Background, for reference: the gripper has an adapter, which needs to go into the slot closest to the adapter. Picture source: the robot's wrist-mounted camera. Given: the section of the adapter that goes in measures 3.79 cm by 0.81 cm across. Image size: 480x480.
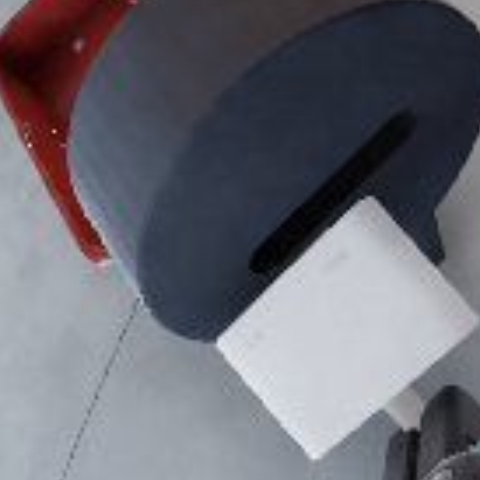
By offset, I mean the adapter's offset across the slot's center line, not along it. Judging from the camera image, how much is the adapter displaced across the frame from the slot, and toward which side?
14.5 mm toward the left
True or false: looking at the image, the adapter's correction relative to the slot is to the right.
True
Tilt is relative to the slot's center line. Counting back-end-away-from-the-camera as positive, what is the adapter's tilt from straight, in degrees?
19 degrees
